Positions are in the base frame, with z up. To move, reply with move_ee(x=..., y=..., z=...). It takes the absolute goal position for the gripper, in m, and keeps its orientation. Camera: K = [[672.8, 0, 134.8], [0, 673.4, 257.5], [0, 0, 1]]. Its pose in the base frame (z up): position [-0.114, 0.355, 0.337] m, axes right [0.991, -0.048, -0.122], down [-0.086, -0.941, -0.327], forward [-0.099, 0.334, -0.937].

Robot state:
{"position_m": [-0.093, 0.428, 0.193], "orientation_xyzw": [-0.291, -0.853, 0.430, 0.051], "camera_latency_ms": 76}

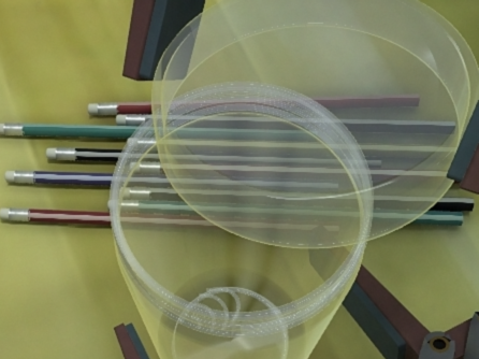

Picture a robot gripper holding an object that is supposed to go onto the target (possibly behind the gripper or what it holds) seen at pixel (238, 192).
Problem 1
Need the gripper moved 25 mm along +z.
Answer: move_ee(x=-0.093, y=0.428, z=0.218)
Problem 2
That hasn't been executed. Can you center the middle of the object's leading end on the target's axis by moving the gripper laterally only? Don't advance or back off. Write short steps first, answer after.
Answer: Now at [-0.093, 0.428, 0.193]
Move by [-0.017, -0.011, 0.000]
x: -0.093 - 0.017 = -0.110
y: 0.428 - 0.011 = 0.417
z: 0.193 + 0.000 = 0.193
So: move_ee(x=-0.110, y=0.417, z=0.193)
